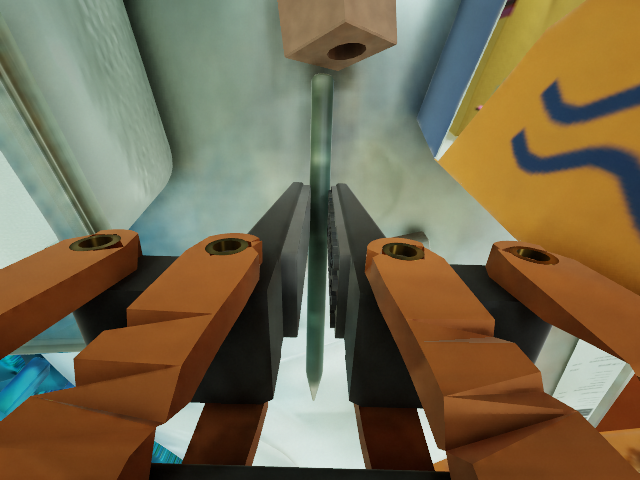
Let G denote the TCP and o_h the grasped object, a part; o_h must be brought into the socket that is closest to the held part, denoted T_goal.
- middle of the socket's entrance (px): (346, 52)
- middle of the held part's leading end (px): (322, 76)
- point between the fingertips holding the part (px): (319, 210)
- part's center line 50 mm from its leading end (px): (318, 212)
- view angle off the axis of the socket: 70°
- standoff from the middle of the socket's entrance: 3.8 mm
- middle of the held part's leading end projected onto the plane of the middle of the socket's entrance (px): (321, 65)
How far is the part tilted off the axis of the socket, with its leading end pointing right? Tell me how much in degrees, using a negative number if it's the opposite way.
8
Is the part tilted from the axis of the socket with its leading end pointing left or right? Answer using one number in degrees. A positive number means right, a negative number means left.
8
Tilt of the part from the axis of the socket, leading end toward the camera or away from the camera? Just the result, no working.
away
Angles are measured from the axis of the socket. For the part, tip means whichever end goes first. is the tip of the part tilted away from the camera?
yes
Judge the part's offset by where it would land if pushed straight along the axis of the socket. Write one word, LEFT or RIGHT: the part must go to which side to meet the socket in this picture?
RIGHT
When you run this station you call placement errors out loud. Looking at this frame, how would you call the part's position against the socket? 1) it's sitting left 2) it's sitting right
1
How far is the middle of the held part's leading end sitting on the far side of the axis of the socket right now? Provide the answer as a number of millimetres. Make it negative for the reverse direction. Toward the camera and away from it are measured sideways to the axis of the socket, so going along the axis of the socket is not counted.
8.0
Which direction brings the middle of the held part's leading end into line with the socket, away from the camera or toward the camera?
toward
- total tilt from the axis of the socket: 8°
